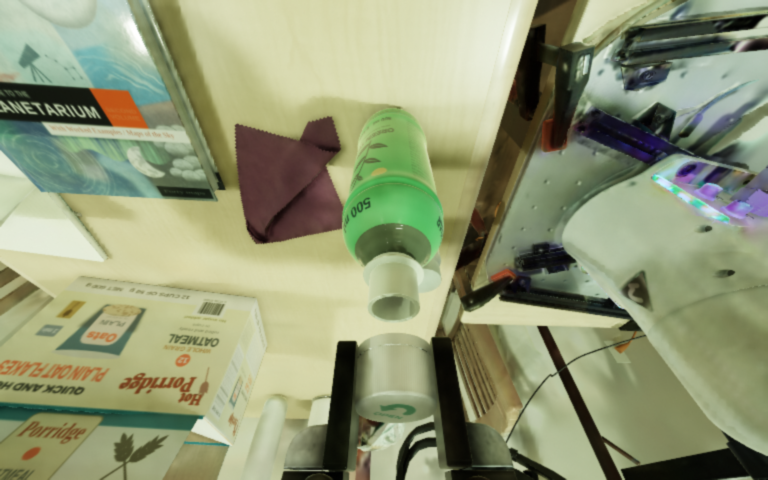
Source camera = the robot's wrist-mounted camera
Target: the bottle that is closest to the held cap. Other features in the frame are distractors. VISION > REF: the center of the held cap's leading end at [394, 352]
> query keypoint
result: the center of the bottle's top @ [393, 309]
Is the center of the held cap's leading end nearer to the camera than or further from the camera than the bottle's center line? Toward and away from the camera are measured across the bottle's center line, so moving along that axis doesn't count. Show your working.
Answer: Leading end at [394, 352], bottle at [393, 309]
Gap along the axis ≈ 21.7 mm
Pushed straight on, it lands at [394, 306]
Its miss has a component of 2.8 px nearer to the camera
Scale that way ≈ 1.16 px/mm
Offset = 2.8 / 1.16 = 2.4 mm
=> Nearer
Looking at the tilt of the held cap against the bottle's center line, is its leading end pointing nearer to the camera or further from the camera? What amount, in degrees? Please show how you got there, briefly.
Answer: If it were straight, the held cap would be seen about 66° from end-on
It's seen about 63° from end-on
Its tail end leans 66 - 63 = 3° nearer to the camera, so its leading end points further from the camera
=> Further, 3°
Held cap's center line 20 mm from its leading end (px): [396, 408]
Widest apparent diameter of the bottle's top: 53 px
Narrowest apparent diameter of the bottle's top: 29 px
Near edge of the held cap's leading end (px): [394, 332]
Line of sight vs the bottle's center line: 58°
